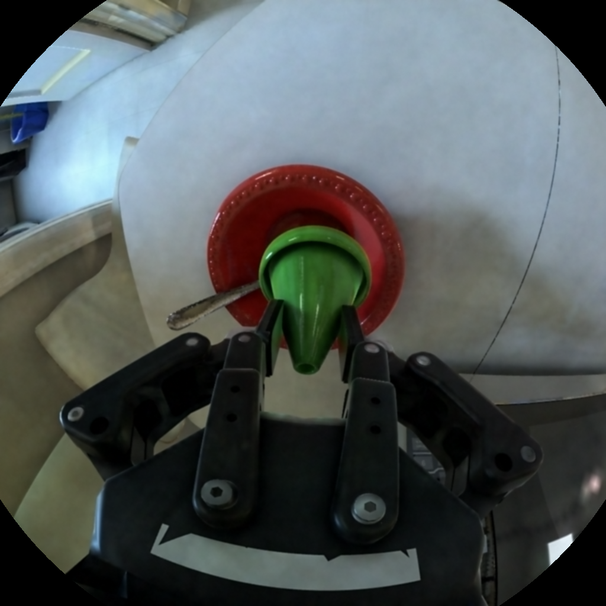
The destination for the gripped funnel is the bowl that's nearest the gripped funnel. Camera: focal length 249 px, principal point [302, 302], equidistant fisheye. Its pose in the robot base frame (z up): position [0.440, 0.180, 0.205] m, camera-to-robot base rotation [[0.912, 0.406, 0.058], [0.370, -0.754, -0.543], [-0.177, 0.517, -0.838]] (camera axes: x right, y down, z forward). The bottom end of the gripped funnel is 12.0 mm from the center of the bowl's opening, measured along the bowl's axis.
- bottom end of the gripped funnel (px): [315, 273]
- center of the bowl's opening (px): [297, 276]
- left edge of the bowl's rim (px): [213, 244]
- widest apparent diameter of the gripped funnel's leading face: 109 px
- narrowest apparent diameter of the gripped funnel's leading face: 86 px
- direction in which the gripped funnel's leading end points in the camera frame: [0.09, -0.70, 0.71]
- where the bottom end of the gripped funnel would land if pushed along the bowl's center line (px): [317, 266]
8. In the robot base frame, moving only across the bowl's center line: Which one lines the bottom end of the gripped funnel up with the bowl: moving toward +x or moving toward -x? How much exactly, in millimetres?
-x, 9.6 mm
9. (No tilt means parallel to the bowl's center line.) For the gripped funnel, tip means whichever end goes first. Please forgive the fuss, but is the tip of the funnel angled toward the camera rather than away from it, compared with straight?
Yes
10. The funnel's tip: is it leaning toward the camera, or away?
toward
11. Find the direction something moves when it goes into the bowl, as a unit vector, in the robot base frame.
[0.00, 0.00, -1.00]
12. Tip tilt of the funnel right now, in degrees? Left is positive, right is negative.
+8.7°
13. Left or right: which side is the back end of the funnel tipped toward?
Right
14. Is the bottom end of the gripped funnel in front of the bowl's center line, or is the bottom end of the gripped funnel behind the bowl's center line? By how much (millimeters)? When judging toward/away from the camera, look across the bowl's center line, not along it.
in front, 13.0 mm
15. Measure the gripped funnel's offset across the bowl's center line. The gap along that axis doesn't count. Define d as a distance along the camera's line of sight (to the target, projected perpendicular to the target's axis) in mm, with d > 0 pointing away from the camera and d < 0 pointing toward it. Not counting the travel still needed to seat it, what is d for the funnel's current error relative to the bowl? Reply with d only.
-13.0
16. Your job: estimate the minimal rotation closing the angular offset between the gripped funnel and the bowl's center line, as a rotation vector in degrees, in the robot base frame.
[-10, -9, 0]
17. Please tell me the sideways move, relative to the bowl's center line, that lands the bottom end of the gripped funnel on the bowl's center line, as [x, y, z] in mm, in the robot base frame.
[-9.6, -13.5, 0.0]
